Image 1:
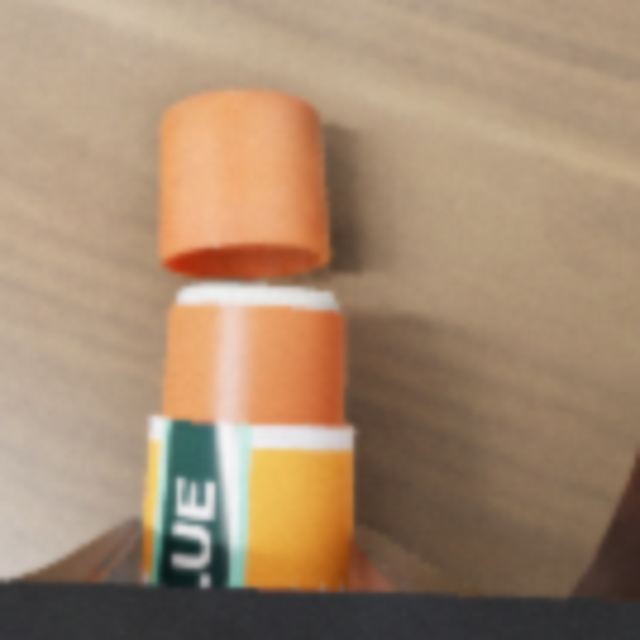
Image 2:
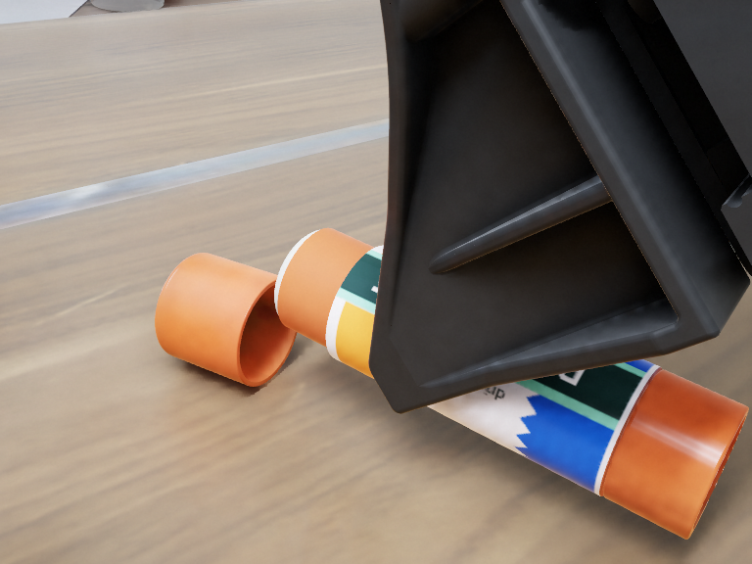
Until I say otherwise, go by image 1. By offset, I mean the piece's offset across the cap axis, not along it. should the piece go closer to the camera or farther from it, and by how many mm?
farther from the camera, 17.3 mm
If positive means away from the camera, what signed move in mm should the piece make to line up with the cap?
+17.3 mm
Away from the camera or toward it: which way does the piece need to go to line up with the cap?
away
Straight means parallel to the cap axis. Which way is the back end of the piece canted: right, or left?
It's canted left.
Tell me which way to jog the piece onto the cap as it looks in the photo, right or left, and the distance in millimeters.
Left, 1.8 millimeters
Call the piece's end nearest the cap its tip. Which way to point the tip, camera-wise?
Away from the camera.
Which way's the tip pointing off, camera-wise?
Toward the camera.
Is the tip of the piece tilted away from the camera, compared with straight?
No
